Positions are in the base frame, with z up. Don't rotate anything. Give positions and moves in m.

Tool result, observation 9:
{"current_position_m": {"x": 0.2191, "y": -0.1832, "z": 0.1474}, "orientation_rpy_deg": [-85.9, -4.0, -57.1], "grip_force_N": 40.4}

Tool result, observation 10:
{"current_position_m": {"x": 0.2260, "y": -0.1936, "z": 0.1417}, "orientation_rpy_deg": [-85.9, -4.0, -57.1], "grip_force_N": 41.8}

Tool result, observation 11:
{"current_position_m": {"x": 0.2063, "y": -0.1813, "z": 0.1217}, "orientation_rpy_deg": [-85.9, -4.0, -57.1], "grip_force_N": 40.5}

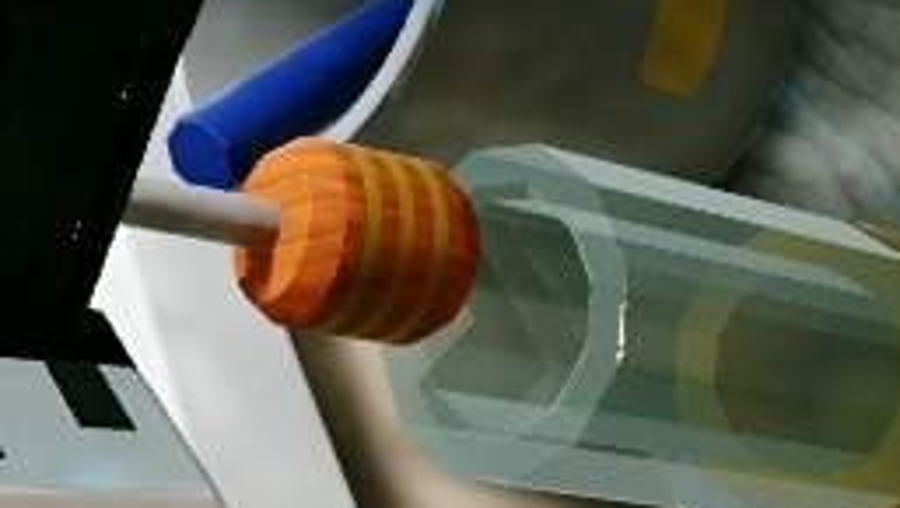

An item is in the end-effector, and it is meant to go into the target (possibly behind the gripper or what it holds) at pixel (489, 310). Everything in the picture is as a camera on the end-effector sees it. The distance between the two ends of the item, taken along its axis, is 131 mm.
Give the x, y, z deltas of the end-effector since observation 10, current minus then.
{"x": -0.0197, "y": 0.0123, "z": -0.0200}

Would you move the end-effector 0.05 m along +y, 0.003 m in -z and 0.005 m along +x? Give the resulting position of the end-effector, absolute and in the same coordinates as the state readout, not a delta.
{"x": 0.2113, "y": -0.1313, "z": 0.1187}

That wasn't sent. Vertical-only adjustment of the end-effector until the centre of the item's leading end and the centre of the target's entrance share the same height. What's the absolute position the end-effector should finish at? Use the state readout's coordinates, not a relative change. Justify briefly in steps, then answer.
Now at {"x": 0.2063, "y": -0.1813, "z": 0.1217}
Move by {"x": 0.0000, "y": 0.0000, "z": -0.0065}
x: 0.2063 + 0.0000 = 0.2063
y: -0.1813 + 0.0000 = -0.1813
z: 0.1217 - 0.0065 = 0.1152
So: {"x": 0.2063, "y": -0.1813, "z": 0.1152}
